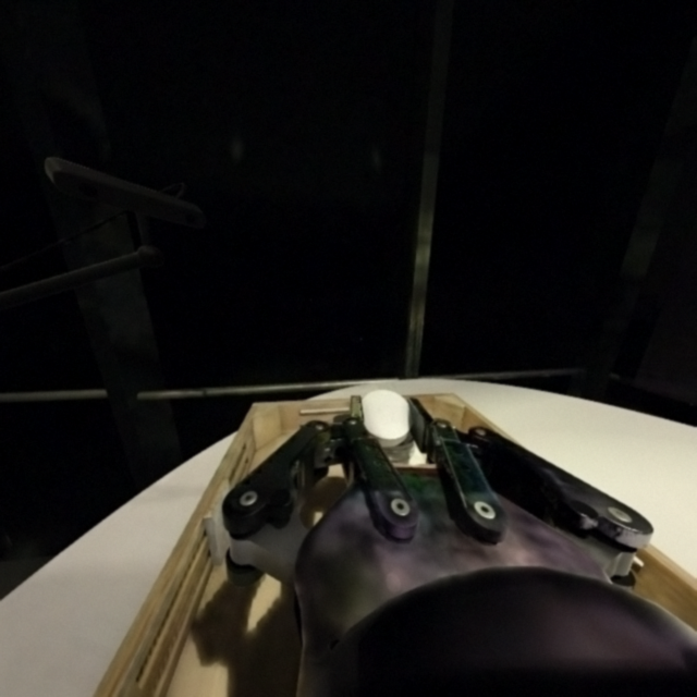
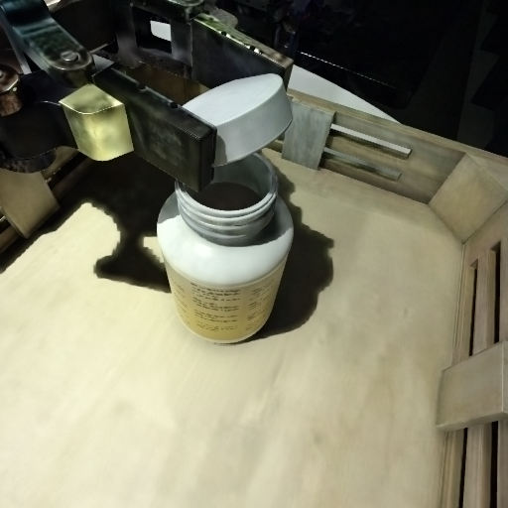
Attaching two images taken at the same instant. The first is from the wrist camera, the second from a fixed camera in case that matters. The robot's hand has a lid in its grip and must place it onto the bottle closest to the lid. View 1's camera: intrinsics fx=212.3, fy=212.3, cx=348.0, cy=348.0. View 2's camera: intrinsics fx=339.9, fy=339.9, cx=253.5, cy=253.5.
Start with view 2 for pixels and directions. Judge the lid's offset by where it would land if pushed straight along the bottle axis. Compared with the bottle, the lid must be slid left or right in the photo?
Left
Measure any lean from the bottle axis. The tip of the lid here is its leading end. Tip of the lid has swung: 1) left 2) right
2
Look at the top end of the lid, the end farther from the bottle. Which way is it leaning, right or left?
Left
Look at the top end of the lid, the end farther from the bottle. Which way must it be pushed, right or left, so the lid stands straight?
Right
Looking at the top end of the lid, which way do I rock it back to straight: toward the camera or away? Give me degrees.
Toward the camera, 15°
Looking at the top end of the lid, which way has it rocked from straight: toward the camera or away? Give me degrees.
Away from the camera, 15°
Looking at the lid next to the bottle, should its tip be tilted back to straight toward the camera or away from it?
Its tip should be tilted back away from the camera.
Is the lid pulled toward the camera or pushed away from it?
pushed
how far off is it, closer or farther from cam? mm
farther, 8 mm
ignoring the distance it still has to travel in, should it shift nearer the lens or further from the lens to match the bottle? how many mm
nearer the lens, 8 mm
